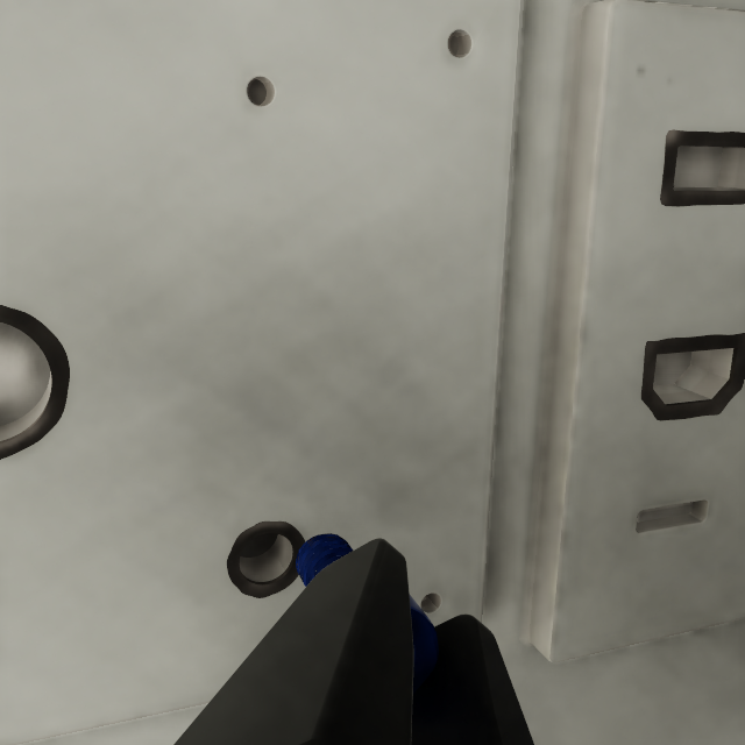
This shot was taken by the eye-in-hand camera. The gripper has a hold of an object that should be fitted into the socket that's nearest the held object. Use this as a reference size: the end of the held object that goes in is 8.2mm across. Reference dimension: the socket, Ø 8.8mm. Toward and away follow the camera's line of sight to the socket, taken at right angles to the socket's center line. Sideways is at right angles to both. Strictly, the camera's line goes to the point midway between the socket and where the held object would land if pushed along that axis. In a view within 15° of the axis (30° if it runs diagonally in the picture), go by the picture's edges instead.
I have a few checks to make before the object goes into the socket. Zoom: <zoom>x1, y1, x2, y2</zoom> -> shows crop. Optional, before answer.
<zoom>200, 460, 430, 690</zoom>
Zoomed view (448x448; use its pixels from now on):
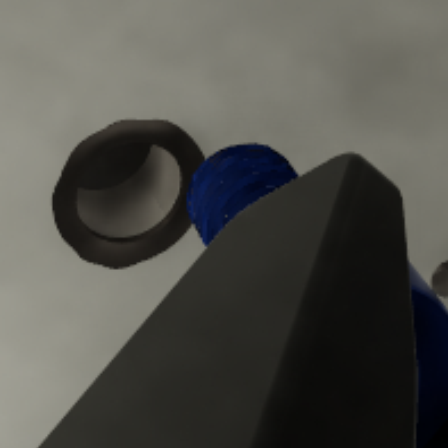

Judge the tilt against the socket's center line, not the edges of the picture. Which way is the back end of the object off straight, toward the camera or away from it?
Toward the camera, by 5.5°.

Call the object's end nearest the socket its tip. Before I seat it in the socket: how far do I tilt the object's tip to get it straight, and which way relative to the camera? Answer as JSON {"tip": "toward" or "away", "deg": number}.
{"tip": "toward", "deg": 5.5}

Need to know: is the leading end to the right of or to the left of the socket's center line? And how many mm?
Right, 7 mm

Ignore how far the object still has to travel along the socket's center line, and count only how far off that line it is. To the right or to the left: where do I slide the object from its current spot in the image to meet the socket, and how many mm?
To the left, 7 mm

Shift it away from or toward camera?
Away
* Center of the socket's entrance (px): (130, 193)
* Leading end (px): (240, 192)
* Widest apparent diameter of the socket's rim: 113 px
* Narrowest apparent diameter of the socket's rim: 94 px
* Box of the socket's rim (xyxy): [76, 142, 183, 242]
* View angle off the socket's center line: 31.2°
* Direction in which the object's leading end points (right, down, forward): [-0.31, -0.19, 0.93]
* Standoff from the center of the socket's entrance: 12 mm
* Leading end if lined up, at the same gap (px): (174, 270)
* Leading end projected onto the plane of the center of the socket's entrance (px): (191, 121)
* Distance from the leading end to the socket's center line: 7 mm
